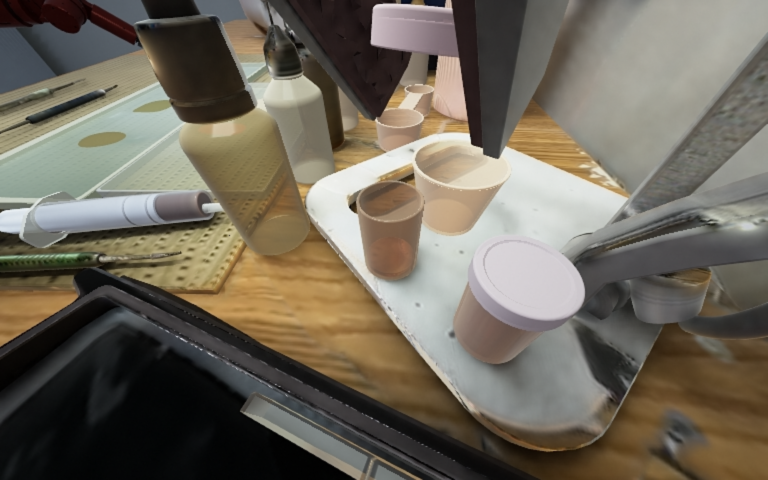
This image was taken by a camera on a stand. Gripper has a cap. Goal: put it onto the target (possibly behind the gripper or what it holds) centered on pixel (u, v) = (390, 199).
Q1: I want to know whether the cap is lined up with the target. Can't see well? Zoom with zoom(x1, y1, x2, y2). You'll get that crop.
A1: zoom(260, 0, 600, 340)
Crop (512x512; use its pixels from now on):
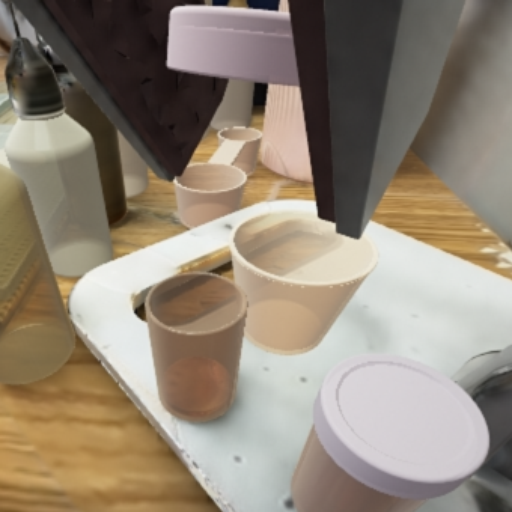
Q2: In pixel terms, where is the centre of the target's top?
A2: [196, 299]
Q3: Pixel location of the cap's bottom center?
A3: [257, 77]
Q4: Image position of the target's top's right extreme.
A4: [248, 301]
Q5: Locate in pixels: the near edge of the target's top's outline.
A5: [192, 335]
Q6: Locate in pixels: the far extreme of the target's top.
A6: [199, 270]
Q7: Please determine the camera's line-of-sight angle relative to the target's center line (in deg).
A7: 52 degrees
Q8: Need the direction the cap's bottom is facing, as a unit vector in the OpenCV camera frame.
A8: [-0.08, 0.76, 0.64]
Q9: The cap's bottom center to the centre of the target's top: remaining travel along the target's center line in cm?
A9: 3.75 cm
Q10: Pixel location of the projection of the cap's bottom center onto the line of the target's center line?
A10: [196, 76]
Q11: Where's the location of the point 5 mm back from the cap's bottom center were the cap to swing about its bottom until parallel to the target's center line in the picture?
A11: [262, 26]
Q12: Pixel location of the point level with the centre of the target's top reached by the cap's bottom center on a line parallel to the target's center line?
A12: [234, 304]
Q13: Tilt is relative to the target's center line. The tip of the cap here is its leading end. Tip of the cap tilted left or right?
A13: Left
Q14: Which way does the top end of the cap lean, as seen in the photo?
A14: Right
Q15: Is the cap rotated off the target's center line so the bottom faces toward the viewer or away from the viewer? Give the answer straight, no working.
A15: toward
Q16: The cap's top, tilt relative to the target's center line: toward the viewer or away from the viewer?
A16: away
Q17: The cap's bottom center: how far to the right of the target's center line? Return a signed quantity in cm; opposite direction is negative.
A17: 0.80
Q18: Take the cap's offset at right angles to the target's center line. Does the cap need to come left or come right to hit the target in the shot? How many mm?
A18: Left, 8.0 mm
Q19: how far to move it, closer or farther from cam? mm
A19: farther, 0.9 mm
